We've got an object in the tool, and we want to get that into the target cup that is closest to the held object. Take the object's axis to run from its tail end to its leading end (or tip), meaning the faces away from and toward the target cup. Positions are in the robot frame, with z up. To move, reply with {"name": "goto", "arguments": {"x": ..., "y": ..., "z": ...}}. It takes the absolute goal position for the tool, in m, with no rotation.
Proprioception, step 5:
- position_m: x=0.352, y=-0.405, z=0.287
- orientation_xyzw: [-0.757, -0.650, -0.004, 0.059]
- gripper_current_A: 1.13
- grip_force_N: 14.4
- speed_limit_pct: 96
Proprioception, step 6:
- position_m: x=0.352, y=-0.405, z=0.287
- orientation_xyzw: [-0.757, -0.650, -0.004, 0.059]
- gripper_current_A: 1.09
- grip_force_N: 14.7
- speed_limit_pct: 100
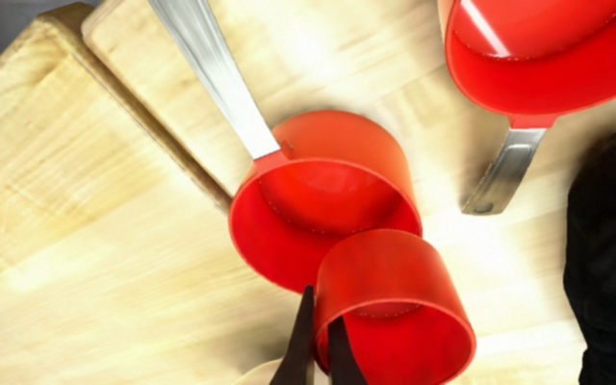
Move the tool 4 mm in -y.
{"name": "goto", "arguments": {"x": 0.352, "y": -0.409, "z": 0.287}}
